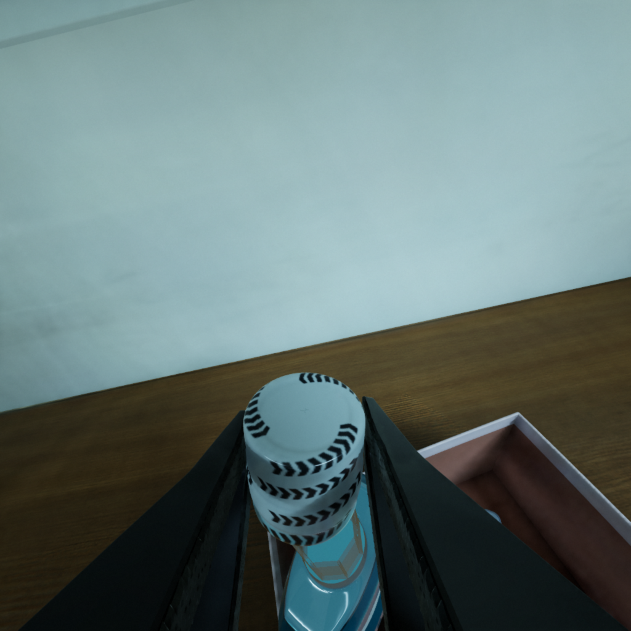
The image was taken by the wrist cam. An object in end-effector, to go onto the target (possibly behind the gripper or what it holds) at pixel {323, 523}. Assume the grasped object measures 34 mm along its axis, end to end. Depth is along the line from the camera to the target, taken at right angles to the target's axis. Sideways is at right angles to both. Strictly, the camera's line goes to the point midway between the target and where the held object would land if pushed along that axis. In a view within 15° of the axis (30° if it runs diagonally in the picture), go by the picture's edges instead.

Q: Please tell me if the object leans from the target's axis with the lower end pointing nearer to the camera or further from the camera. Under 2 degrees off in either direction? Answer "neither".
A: nearer

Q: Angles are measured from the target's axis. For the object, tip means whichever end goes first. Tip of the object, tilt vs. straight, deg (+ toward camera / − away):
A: 3.1°

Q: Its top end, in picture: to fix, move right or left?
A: left

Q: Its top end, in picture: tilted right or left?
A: right

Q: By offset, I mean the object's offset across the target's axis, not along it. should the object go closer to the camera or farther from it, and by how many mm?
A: closer to the camera, 2.1 mm
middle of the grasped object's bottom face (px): (305, 486)
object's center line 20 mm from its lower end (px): (304, 444)
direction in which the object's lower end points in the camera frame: [-0.01, 0.87, 0.49]
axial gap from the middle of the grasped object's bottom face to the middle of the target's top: 30.7 mm
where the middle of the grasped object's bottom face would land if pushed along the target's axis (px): (321, 517)
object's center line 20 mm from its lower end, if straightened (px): (290, 457)
